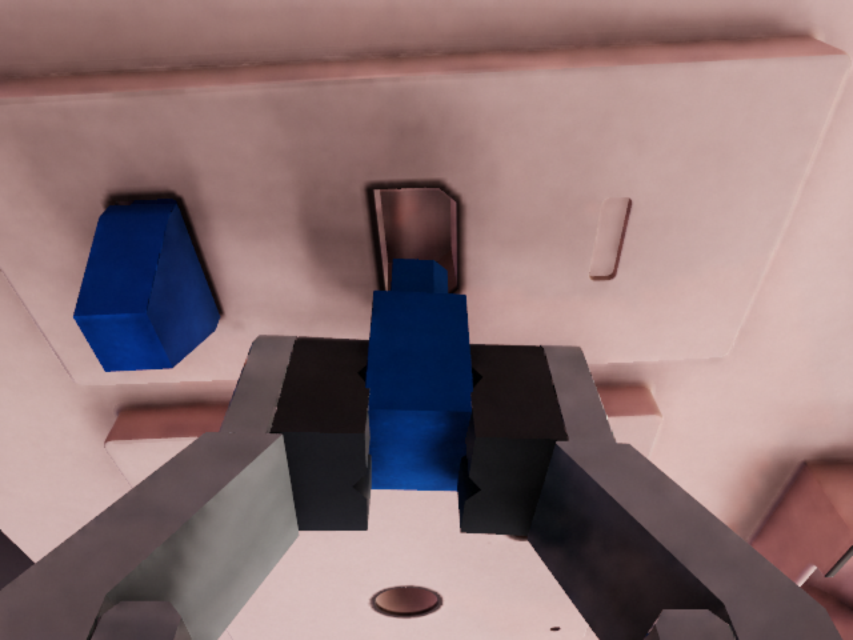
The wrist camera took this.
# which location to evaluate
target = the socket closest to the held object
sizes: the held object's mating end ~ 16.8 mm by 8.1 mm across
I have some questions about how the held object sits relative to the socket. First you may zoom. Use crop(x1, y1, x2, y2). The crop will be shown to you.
crop(220, 130, 710, 620)
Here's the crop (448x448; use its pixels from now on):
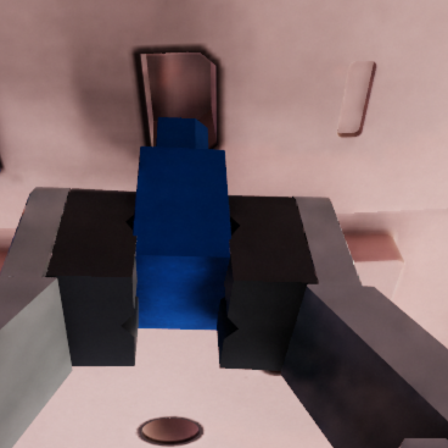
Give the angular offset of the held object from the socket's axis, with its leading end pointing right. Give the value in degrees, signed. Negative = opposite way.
2
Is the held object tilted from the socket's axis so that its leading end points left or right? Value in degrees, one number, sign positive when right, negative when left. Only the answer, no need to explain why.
2
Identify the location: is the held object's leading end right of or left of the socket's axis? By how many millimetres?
left, 0.2 mm
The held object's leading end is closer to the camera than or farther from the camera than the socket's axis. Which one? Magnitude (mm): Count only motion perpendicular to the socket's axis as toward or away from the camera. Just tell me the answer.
farther, 6.6 mm
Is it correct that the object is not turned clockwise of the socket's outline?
No
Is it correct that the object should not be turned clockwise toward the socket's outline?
Yes
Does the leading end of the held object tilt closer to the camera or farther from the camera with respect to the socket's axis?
closer
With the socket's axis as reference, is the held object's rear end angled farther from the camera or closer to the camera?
farther
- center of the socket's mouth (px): (181, 109)
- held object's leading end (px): (181, 154)
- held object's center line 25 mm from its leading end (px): (179, 293)
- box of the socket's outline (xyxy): [141, 53, 217, 158]
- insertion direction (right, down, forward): [-0.03, -0.64, 0.77]
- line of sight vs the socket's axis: 33°
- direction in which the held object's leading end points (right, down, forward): [0.01, -0.77, 0.64]
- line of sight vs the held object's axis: 48°
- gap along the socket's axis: 3.2 mm
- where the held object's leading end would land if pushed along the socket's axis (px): (181, 142)
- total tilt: 10°
